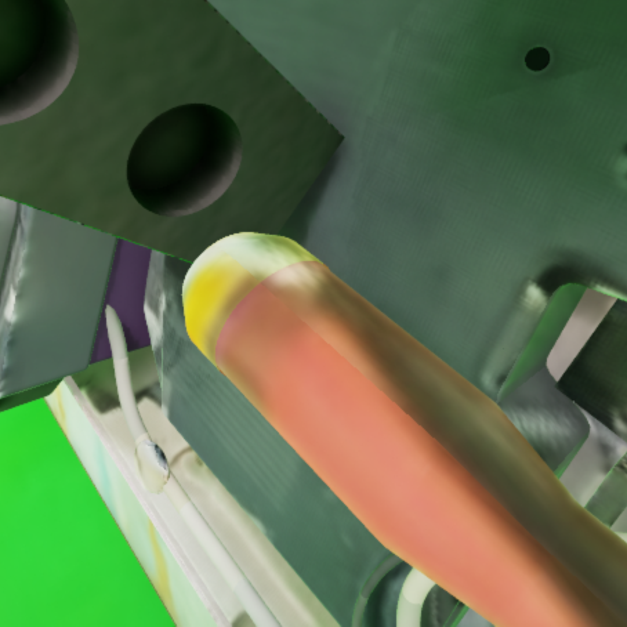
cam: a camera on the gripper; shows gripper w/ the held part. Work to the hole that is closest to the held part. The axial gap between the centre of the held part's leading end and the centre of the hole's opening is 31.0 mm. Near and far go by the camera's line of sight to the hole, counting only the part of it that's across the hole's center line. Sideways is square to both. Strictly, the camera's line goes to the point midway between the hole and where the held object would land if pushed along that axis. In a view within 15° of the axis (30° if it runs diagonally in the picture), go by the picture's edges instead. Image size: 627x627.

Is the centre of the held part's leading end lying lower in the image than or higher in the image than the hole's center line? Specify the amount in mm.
13.2 mm lower
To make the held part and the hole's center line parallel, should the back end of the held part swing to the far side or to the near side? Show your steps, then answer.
If it were straight, the held part would be seen about 54° from end-on
It's seen about 56° from end-on
Its back end leans 56 - 54 = 2° to the far side, so its leading end points to the near side
Answer: near side
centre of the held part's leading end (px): x=226, y=272
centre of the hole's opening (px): x=189, y=162
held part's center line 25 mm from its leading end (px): x=306, y=349
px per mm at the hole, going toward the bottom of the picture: 4.1
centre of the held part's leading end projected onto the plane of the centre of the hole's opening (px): x=149, y=201
